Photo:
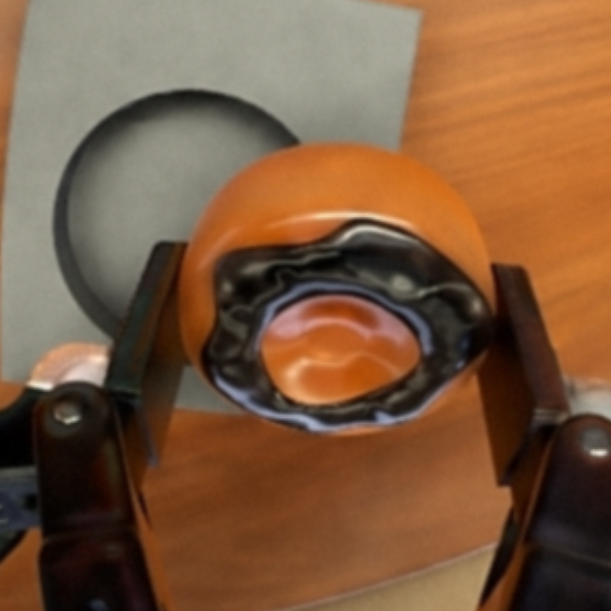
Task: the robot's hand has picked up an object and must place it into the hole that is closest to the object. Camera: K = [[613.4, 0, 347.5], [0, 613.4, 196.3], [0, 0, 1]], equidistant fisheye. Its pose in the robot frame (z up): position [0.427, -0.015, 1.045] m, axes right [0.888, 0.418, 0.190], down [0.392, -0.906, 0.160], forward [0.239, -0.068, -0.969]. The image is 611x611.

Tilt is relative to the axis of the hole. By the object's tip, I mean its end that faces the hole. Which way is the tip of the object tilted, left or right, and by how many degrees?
Right, 11 degrees
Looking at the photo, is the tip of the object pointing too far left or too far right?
It's pointing too far right.
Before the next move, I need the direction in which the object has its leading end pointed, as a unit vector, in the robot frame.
[0.00, 0.42, -0.91]
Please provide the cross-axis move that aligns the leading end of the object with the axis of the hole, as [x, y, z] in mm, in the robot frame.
[-29.6, -9.6, 0.0]
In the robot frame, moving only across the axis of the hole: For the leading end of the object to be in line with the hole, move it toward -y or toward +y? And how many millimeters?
-y, 9.6 mm
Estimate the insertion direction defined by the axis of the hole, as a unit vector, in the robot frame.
[0.00, 0.00, -1.00]
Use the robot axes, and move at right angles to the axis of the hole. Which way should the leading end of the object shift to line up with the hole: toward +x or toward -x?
-x
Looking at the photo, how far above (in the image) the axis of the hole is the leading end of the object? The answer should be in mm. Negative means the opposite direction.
-3.9
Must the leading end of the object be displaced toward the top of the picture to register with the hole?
yes
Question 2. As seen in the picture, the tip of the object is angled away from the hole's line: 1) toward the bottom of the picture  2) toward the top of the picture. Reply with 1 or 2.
2
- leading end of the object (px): (337,264)
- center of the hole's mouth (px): (190,234)
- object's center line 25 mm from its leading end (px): (334,351)
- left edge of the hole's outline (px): (53,238)
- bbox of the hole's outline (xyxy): [53, 89, 332, 365]
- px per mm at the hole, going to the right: 4.4
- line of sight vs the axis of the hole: 13°
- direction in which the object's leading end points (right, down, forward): [0.01, -0.53, 0.85]
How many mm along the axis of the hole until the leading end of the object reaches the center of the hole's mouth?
Can't tell exactly when looking along the axis: about 4 to 19 mm. A look from the side would settle it.
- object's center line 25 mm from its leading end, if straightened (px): (363,303)
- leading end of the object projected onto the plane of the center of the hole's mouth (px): (325,246)
